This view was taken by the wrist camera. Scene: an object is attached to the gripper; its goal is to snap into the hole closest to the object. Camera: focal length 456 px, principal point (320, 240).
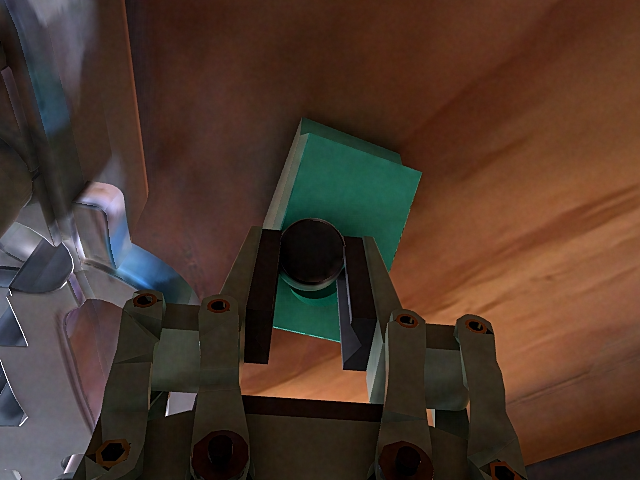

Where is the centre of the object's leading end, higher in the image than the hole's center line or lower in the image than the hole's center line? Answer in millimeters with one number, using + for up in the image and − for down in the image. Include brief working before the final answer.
Leading end at (309, 255), hole at (323, 270)
Gap along the axis ≈ 7.1 mm
Pushed straight in, it lands at (305, 252)
Its miss has a component of 19.2 px up in the image
Scale that way ≈ 2.28 px/mm
Offset = 19.2 / 2.28 = 8.4 mm
Final answer: 8.4
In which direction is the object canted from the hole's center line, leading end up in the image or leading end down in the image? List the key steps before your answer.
Leading end at (309, 255)
10 mm back along its center line: (310, 253)
If it were straight, that would be at (314, 260)
The difference has a component of 7.3 px up in the image
At about 2.52 px/mm, that's 7.3 / 2.52 = 2.9 mm
Its tail end leans asin(2.9 / 10) = 17° that way, so its leading end points down in the image
Final answer: Down
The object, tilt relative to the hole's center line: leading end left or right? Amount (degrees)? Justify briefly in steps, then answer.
Leading end at (309, 255)
10 mm back along its center line: (310, 253)
If it were straight, that would be at (314, 260)
The difference has a component of 3.8 px left
At about 2.51 px/mm, that's 3.8 / 2.51 = 1.5 mm
Its tail end leans asin(1.5 / 10) = 9° that way, so its leading end points right
Final answer: Right, 9°
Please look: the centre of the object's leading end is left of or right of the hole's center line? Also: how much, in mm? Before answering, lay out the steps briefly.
Leading end at (309, 255), hole at (323, 270)
Gap along the axis ≈ 7.1 mm
Pushed straight in, it lands at (305, 252)
Its miss has a component of 17.1 px left
Scale that way ≈ 2.28 px/mm
Offset = 17.1 / 2.28 = 7.5 mm
Final answer: Left, 7.5 mm
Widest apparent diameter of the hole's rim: 74 px
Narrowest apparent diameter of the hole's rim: 70 px
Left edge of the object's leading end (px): (274, 257)
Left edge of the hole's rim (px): (286, 272)
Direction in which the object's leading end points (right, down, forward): [-0.07, 0.13, 0.99]
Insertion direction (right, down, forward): [-0.23, -0.16, 0.96]
